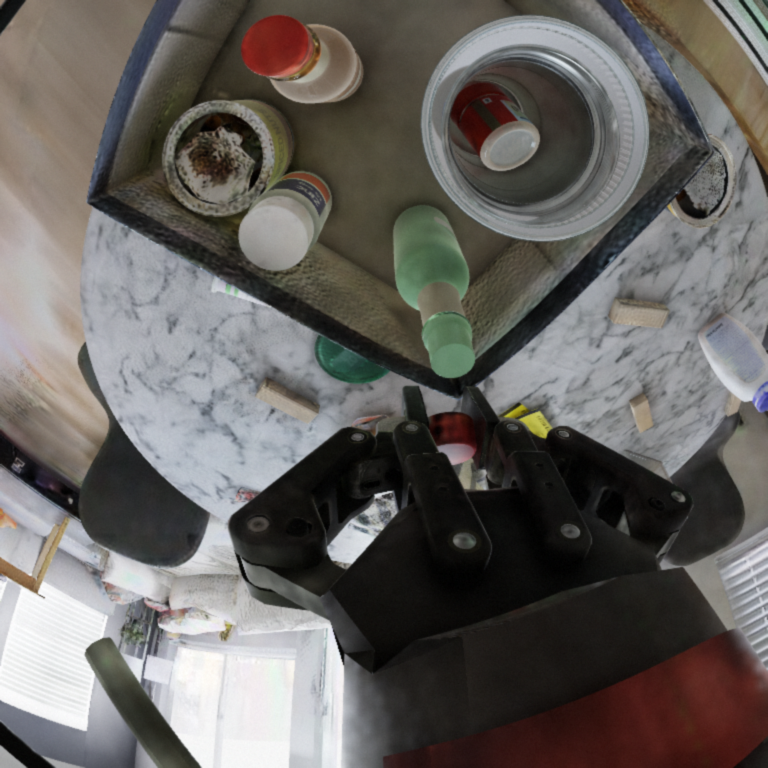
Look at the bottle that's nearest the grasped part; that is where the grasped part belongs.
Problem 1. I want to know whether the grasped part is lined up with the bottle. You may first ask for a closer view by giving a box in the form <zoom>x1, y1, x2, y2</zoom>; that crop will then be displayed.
<zoom>380, 300, 540, 460</zoom>
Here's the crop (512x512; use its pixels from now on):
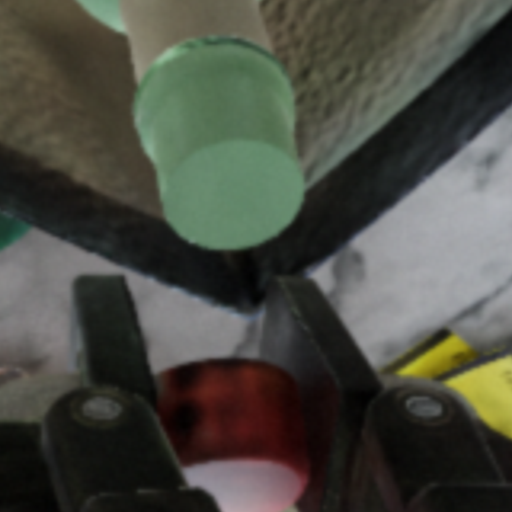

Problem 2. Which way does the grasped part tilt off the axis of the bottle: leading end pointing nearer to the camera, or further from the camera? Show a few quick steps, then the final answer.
Leading end at [208, 404]
10 mm back along its center line: [217, 472]
If it were straight, that would be at [217, 465]
The difference has a component of 8.8 px further from the camera
At about 4.76 px/mm, that's 8.8 / 4.76 = 1.8 mm
Its back end leans asin(1.8 / 10) = 10° that way, so its leading end points nearer to the camera
So: Nearer

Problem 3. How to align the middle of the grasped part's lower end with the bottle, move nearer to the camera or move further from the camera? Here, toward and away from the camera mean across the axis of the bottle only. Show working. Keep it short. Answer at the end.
Leading end at [208, 404], bottle at [234, 196]
Gap along the axis ≈ 35.6 mm
Pushed straight on, it lands at [181, 225]
Its miss has a component of 18.9 px further from the camera
Scale that way ≈ 5.03 px/mm
Offset = 18.9 / 5.03 = 3.8 mm
So: Nearer
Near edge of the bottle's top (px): [224, 139]
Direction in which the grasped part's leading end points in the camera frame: [-0.03, -0.80, 0.60]
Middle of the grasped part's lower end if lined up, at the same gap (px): [270, 374]
